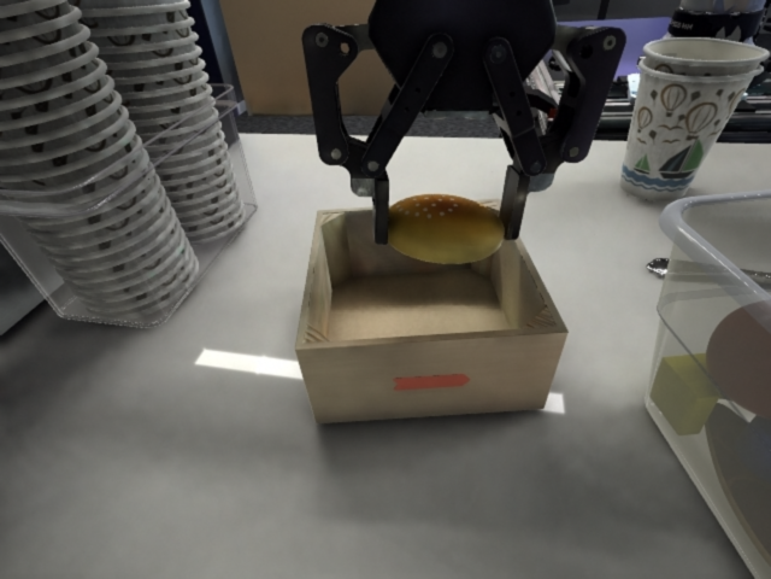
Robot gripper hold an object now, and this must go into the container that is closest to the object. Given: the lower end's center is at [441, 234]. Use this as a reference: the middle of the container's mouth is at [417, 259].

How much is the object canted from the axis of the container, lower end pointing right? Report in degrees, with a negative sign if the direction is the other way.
-4
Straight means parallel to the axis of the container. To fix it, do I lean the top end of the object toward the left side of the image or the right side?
Left side
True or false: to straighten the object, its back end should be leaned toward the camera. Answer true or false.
true
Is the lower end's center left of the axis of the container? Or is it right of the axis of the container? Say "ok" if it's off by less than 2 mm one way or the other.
Right
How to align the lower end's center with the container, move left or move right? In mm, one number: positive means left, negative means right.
14
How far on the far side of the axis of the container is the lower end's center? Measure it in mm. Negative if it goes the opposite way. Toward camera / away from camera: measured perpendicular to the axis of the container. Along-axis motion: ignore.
5
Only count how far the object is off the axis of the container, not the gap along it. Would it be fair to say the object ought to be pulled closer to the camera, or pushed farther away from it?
pulled
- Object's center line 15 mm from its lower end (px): [444, 210]
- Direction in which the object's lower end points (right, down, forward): [-0.03, 0.82, 0.58]
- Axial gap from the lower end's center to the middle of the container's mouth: 14 mm
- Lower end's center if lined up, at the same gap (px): [417, 239]
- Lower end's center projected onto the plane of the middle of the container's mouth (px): [440, 254]
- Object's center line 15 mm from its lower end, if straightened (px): [442, 212]
